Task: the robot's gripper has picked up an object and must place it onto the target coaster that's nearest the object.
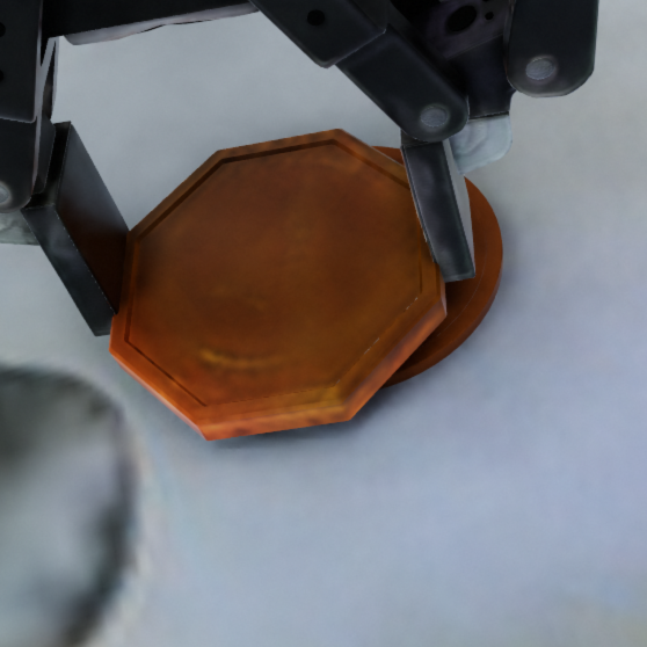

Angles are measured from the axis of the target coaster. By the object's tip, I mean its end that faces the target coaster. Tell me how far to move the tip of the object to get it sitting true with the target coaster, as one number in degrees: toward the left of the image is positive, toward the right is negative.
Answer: 5.3°
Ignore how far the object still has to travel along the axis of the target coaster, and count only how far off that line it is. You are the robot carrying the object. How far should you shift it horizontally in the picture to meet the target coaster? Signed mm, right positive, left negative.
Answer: +12.2 mm
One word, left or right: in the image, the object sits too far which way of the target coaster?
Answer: left
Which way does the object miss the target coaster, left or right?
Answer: left
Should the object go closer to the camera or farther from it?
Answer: Farther
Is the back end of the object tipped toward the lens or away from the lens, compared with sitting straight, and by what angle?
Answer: Toward the lens, 4.9°
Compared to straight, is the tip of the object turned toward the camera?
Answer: No
